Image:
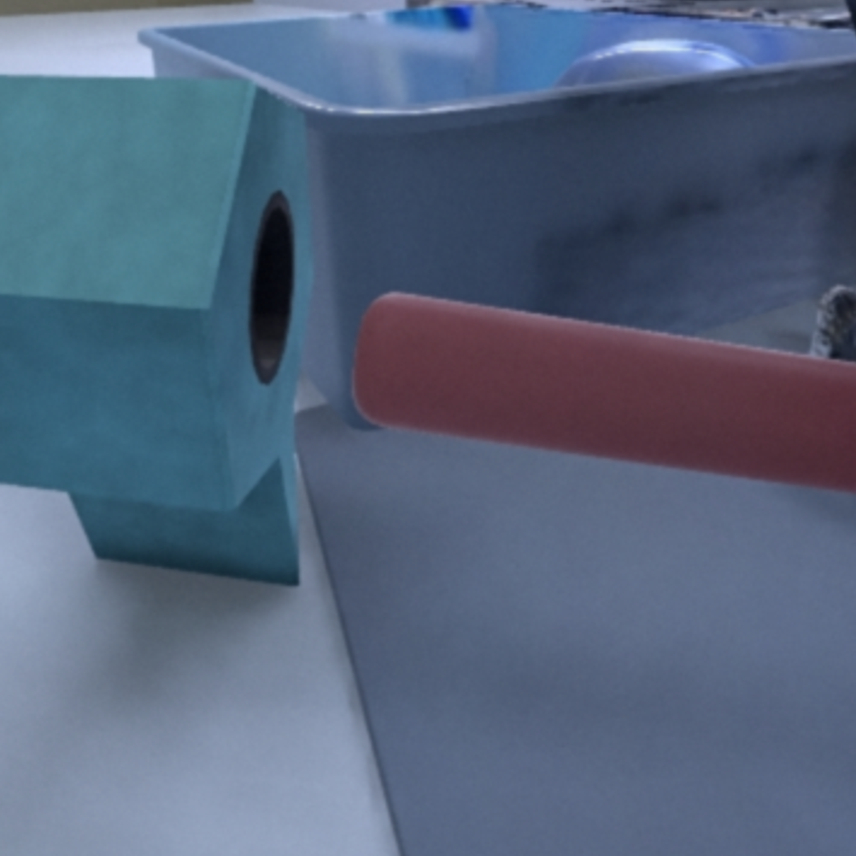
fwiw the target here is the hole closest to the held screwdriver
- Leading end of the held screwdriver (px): [358, 354]
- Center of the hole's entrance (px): [274, 287]
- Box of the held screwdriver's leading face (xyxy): [346, 294, 369, 416]
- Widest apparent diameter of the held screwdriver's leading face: 122 px
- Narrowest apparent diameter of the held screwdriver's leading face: 15 px
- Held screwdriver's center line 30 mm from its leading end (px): [722, 411]
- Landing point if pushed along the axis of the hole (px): [257, 346]
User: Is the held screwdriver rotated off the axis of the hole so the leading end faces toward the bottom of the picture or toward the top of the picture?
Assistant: Up
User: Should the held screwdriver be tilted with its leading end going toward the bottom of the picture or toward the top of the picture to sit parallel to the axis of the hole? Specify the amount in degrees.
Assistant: Down, 4 deg
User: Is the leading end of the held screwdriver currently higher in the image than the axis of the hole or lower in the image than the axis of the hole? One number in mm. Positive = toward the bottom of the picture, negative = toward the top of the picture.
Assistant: 5.6
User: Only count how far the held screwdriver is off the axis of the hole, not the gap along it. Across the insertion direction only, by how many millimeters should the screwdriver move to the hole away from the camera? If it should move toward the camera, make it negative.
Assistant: +5.2 mm
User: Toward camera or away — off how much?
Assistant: 5.2 mm toward the camera.
